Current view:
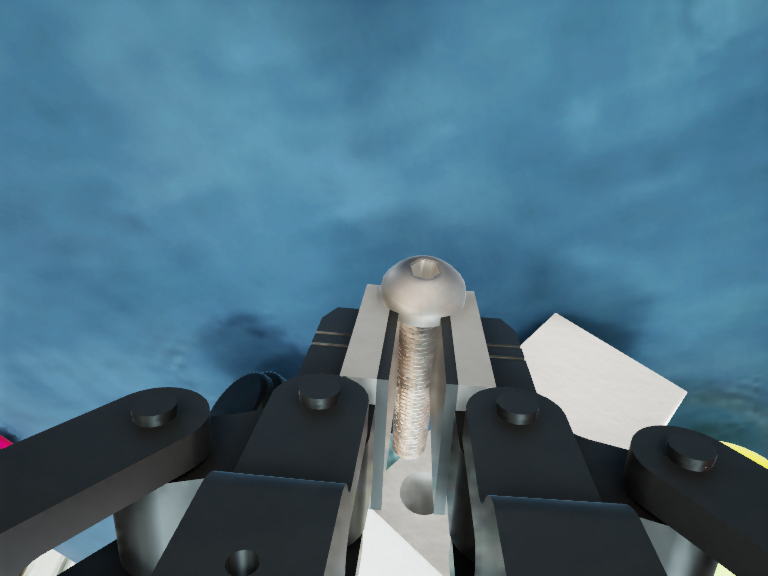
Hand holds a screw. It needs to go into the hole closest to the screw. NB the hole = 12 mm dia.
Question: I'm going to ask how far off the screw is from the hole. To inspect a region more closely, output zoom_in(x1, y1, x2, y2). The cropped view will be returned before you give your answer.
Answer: zoom_in(270, 340, 500, 570)
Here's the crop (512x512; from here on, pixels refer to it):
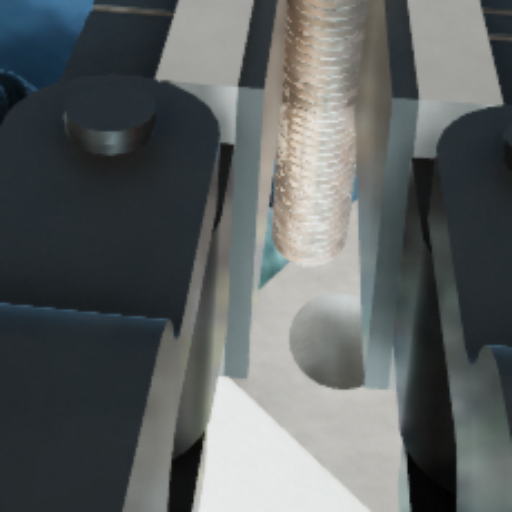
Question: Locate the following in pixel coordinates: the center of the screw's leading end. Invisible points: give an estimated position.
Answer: (308, 237)
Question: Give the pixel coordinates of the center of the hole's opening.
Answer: (340, 340)
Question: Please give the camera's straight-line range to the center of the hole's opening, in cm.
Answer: 16.5 cm
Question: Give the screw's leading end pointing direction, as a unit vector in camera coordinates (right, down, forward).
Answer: [-0.02, 0.73, 0.69]
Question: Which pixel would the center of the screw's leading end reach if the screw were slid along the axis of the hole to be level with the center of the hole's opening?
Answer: (296, 349)
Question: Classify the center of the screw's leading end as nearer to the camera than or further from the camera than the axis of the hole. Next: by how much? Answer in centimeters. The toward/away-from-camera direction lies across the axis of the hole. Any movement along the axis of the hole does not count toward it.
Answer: Nearer, 0.20 cm
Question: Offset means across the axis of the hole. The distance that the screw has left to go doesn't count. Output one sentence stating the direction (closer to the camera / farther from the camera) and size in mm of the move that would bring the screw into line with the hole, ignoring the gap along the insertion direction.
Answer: Move it 2.0 mm farther from the camera.
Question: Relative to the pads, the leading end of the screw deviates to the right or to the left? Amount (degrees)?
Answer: 0 deg
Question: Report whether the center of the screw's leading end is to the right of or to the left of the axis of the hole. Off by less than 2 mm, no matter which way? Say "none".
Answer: Left
